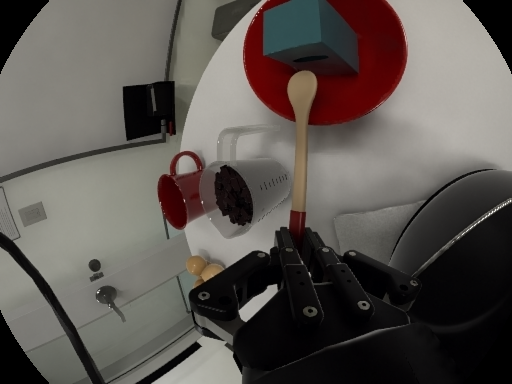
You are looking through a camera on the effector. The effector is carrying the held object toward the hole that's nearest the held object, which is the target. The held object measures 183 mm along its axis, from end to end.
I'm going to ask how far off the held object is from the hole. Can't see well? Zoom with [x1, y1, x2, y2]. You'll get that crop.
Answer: [230, 30, 400, 200]
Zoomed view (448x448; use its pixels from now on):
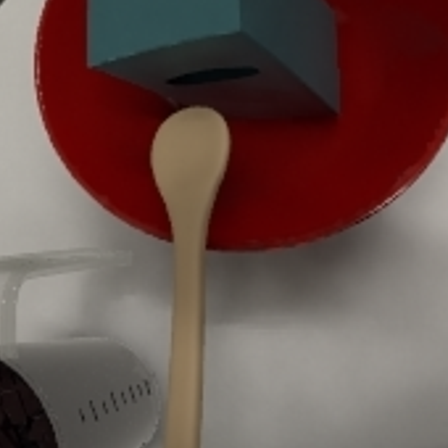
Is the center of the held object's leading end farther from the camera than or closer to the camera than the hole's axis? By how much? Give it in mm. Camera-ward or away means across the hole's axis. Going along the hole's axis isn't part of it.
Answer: Unclear from this view: somewhere between 1.0 mm farther and 13.0 mm farther. A closer look or another angle would help.
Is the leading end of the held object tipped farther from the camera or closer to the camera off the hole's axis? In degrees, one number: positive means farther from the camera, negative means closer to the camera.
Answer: 13
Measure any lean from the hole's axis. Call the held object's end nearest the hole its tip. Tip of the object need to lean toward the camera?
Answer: Yes
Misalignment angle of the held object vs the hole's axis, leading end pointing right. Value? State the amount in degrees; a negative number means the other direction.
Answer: -2
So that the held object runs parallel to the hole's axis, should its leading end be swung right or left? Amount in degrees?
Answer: right, 2 degrees
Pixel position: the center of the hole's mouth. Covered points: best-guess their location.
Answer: (210, 76)
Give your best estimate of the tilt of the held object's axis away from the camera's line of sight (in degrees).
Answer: 61 degrees
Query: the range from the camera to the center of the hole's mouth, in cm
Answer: 17.8 cm
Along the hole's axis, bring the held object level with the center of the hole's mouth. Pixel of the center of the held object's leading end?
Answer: (188, 80)
